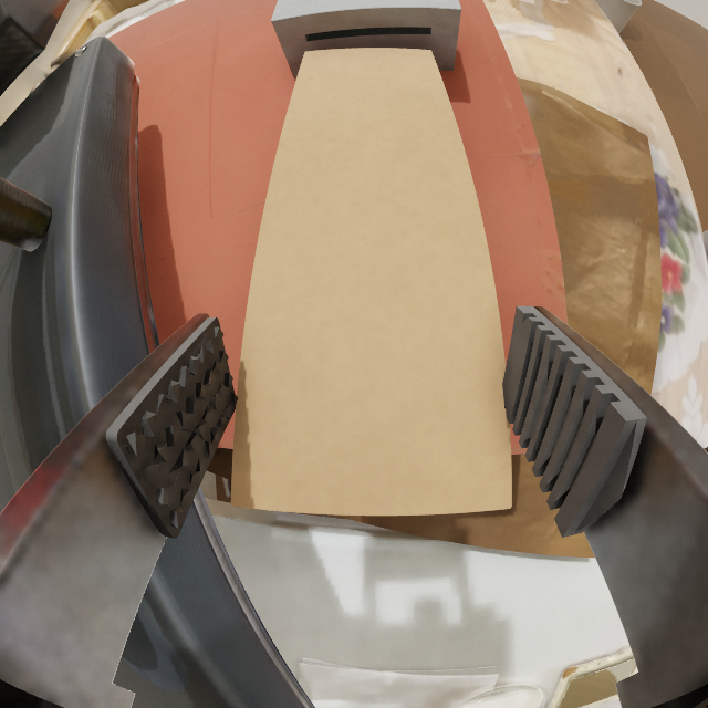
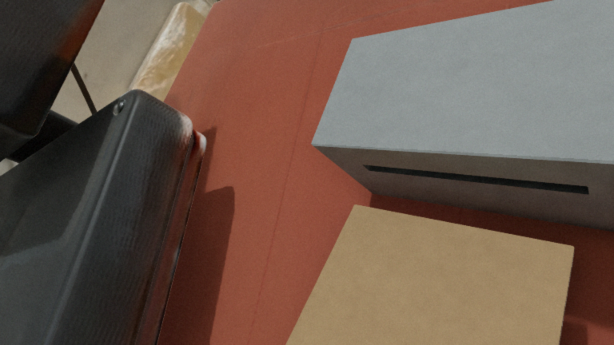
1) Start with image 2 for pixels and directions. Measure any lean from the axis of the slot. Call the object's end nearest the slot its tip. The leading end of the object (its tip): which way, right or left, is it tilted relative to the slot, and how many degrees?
Right, 3°
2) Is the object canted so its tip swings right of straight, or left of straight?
Right
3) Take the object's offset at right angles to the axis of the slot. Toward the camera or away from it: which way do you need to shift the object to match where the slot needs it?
Toward
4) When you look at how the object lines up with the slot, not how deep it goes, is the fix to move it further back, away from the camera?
No
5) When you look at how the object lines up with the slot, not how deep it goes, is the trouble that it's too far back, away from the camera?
Yes
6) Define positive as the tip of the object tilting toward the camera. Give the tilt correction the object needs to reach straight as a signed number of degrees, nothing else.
14
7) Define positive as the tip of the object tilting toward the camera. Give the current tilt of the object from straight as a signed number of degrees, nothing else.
-14
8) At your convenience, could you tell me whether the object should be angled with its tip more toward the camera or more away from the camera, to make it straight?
Toward
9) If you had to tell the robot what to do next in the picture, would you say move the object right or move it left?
I'd say move it left.
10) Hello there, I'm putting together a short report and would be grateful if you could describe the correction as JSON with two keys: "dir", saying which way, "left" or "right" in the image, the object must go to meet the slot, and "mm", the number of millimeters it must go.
{"dir": "left", "mm": 1}
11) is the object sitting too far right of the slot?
yes
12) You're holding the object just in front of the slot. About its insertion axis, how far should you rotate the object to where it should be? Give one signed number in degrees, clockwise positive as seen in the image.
-4°
